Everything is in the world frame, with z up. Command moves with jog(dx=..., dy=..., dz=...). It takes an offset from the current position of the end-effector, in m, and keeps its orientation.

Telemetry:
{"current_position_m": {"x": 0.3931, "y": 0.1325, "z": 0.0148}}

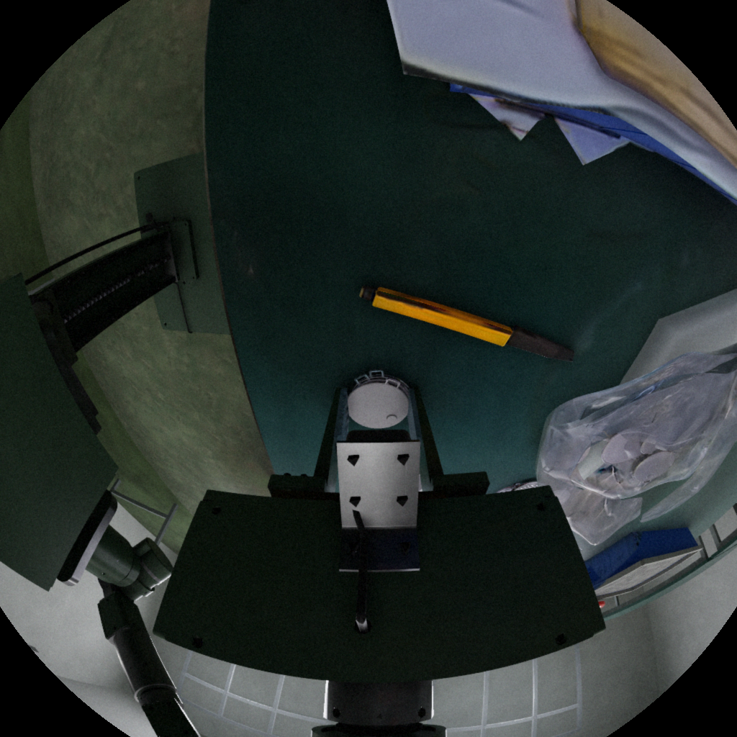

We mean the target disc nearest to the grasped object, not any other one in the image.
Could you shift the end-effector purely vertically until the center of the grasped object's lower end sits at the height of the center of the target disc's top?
jog(dx=0.0000, dy=0.0000, dz=-0.0028)
